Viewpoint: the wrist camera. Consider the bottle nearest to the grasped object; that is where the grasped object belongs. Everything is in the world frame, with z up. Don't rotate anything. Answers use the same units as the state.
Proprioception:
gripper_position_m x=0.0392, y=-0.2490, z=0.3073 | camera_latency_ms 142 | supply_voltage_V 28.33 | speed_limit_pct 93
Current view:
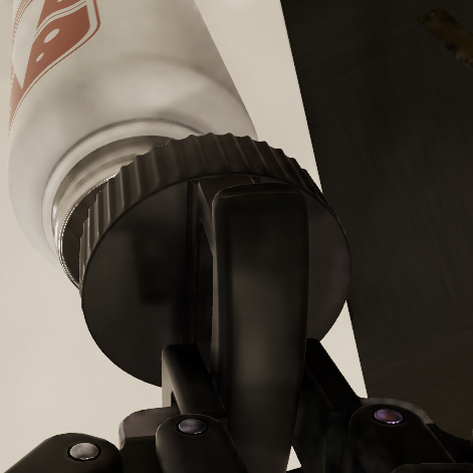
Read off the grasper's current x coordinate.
0.0392

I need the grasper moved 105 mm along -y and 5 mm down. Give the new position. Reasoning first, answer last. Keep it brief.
Now at x=0.0392, y=-0.2490, z=0.3073
Move by x=0.0000, y=-0.1050, z=-0.0050
x: 0.0392 + 0.0000 = 0.0392
y: -0.2490 - 0.1050 = -0.3540
z: 0.3073 - 0.0050 = 0.3023
=> x=0.0392, y=-0.3540, z=0.3023
